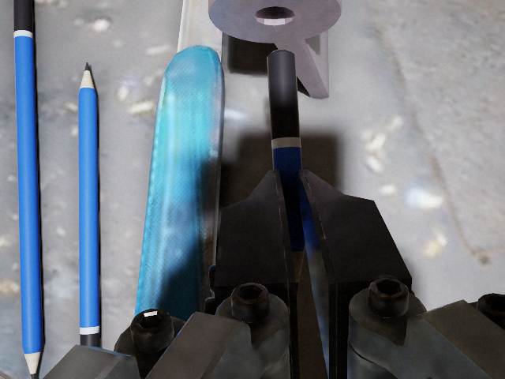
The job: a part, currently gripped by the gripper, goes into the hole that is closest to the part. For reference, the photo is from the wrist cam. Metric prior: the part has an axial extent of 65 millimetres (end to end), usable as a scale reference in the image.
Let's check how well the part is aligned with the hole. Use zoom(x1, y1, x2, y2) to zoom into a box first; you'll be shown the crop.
zoom(170, 0, 410, 240)
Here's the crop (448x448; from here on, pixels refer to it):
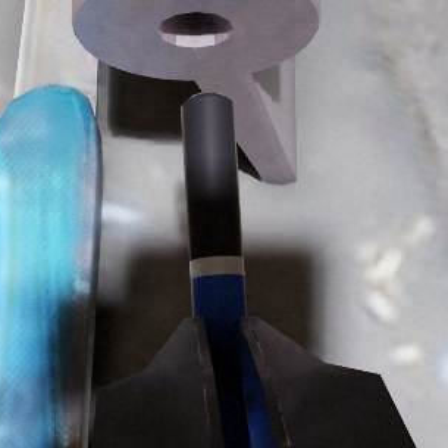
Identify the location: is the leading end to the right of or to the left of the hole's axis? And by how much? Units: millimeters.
1.5 mm right
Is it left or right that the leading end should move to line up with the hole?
left
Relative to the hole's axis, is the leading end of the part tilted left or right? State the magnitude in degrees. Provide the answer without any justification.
3° left
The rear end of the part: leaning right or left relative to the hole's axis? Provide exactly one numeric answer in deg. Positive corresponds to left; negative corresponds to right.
-3
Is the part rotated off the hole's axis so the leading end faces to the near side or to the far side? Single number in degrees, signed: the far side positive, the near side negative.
-4
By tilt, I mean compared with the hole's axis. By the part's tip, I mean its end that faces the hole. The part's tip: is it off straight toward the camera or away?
Toward, by 4°.
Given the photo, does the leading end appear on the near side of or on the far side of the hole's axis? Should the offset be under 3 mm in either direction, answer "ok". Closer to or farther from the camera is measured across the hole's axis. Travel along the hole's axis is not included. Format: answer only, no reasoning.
ok
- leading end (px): (206, 95)
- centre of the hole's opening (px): (195, 30)
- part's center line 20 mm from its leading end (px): (214, 235)
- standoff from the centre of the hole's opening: 10.5 mm
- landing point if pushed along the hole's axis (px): (206, 24)
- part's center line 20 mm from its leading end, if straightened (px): (207, 233)
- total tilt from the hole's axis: 5°
